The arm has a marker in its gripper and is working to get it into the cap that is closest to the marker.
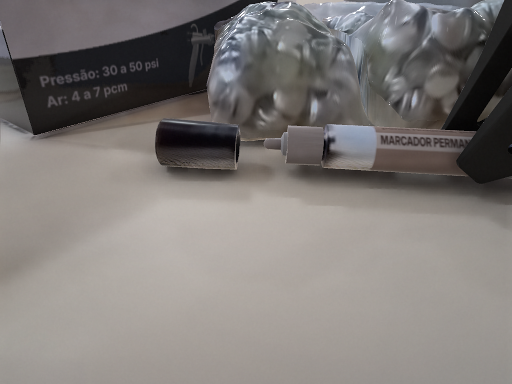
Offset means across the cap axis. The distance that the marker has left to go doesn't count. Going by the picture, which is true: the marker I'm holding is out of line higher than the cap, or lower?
higher
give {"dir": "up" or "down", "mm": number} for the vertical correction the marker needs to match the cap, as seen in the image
{"dir": "down", "mm": 2.5}
